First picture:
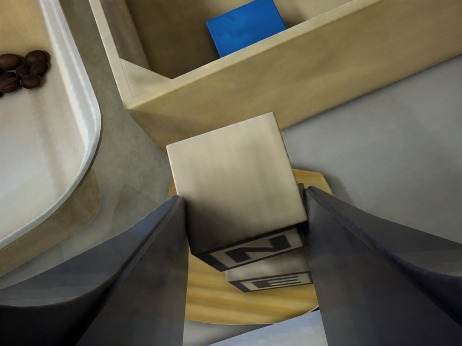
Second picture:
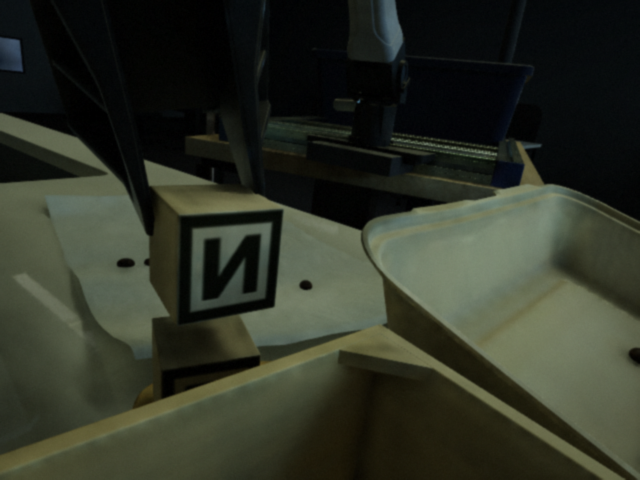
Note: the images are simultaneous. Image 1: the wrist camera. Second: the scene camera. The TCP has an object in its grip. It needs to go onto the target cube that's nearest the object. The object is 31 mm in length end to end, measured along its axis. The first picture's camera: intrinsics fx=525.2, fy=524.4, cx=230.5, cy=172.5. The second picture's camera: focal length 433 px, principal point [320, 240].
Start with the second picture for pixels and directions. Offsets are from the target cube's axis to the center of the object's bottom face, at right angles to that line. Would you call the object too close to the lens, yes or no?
Yes

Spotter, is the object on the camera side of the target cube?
Yes

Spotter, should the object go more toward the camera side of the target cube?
No

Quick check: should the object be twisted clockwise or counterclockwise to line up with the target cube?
clockwise

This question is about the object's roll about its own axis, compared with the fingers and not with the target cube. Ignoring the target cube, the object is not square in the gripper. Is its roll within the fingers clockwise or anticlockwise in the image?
Anticlockwise

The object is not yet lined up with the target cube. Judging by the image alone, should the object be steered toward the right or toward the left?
Toward the left
